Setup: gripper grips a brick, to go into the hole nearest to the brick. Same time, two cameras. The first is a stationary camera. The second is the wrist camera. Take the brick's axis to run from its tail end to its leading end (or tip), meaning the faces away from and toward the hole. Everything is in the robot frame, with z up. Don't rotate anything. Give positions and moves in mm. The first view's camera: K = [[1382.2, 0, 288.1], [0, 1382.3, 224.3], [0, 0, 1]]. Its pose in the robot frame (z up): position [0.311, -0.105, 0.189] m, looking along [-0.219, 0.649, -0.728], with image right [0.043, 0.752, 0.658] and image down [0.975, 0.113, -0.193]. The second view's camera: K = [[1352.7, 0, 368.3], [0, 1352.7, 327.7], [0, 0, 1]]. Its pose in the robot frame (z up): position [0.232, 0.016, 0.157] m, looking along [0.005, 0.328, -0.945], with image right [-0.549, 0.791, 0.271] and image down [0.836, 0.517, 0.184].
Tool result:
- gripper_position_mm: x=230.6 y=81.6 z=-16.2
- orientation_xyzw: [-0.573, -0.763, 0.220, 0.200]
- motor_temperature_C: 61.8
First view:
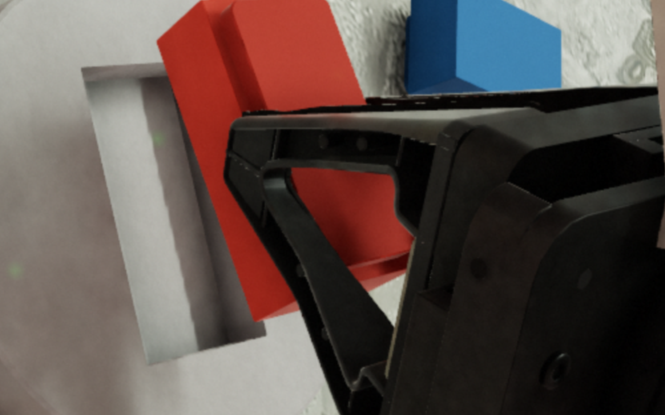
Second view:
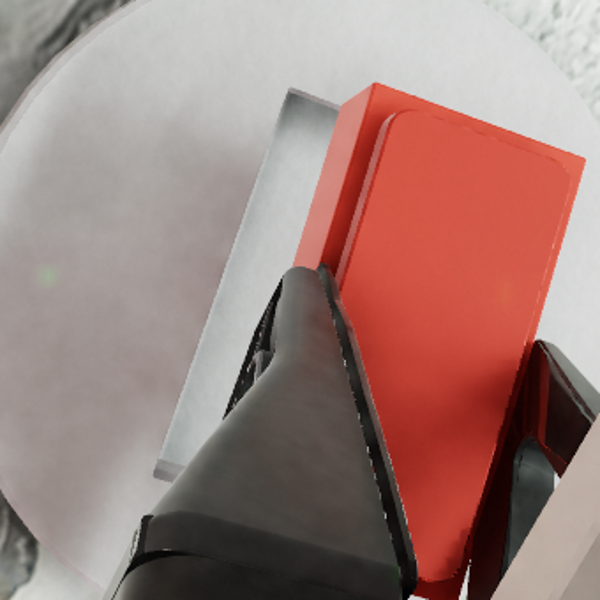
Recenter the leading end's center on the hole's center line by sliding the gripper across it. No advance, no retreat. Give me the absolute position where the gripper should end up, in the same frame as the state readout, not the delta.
x=232.7 y=81.1 z=-16.2
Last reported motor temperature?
61.8 C
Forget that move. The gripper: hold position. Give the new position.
x=230.6 y=81.6 z=-16.2
